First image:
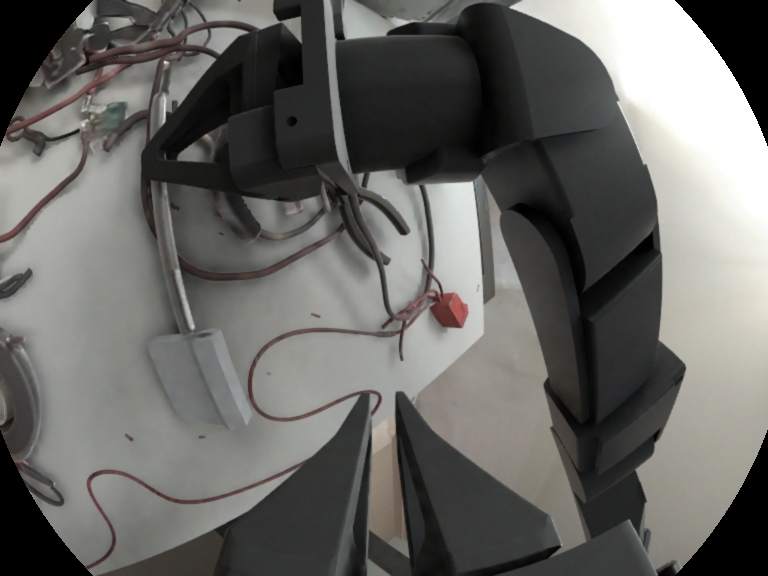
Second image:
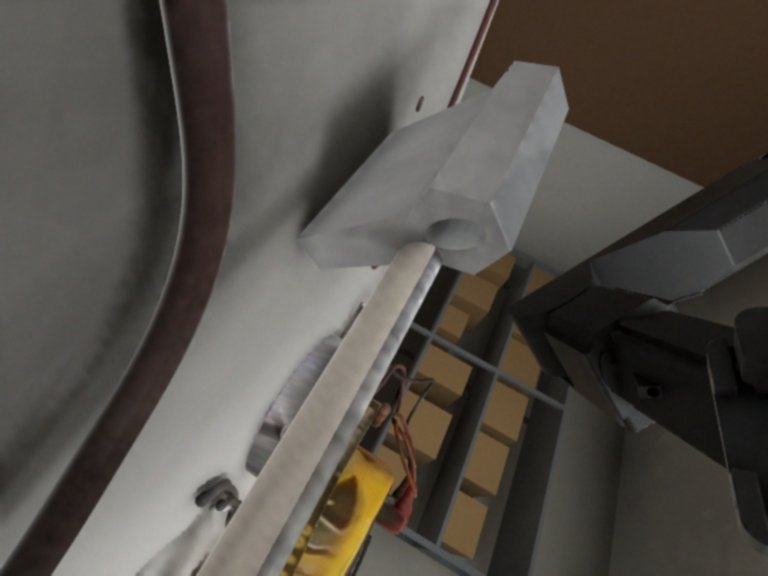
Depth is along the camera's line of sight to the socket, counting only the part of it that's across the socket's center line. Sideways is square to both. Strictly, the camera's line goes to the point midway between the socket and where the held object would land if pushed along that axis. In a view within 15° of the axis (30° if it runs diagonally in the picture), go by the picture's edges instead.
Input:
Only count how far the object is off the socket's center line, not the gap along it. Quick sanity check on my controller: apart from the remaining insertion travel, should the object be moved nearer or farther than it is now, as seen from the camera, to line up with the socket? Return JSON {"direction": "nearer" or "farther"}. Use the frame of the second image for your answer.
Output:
{"direction": "nearer"}
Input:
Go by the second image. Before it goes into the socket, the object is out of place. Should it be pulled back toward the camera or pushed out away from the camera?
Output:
Pulled back
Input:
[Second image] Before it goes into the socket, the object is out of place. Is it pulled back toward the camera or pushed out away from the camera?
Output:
Pushed out
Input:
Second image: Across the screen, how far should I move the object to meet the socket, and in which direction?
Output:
4 mm to the right
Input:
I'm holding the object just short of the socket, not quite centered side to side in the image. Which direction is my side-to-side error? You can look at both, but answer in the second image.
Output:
Leftward.
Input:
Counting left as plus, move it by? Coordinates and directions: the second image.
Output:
-4 mm
